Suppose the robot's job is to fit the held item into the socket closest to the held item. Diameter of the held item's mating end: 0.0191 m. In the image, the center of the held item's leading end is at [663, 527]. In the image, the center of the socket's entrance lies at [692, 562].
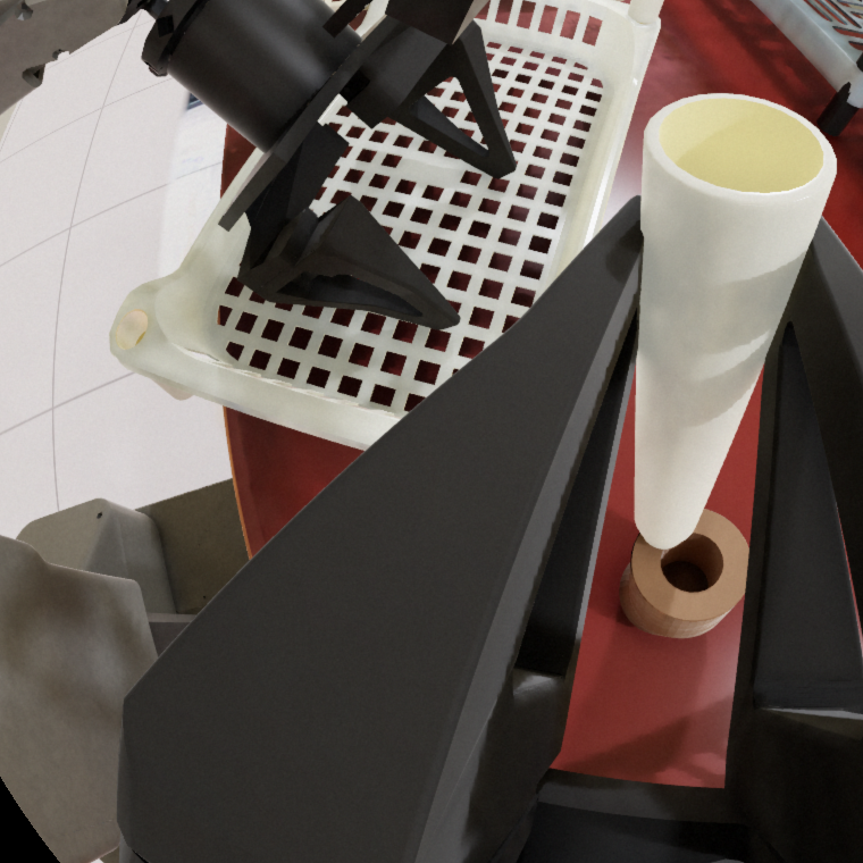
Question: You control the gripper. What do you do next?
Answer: Swing the held item's rear end 4.9° away from the viewer, pivoting on its leading end. Shift the held item 12.2 mm to the right and 7.9 mm toward the viewer. Then push it straight in.

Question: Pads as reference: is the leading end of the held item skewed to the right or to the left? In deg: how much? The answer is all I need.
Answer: Right, 0.8°

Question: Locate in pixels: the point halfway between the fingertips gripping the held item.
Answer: [718, 235]

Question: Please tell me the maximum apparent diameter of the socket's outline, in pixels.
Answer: 64 px

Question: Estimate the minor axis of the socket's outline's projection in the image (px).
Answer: 59 px

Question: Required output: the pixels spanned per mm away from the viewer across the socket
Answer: 2.9

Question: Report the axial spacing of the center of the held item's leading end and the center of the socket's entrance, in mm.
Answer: 2.1 mm

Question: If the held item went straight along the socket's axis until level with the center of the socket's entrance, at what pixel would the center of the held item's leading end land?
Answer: [663, 529]

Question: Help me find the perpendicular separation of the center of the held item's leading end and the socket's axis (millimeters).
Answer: 14.5 mm
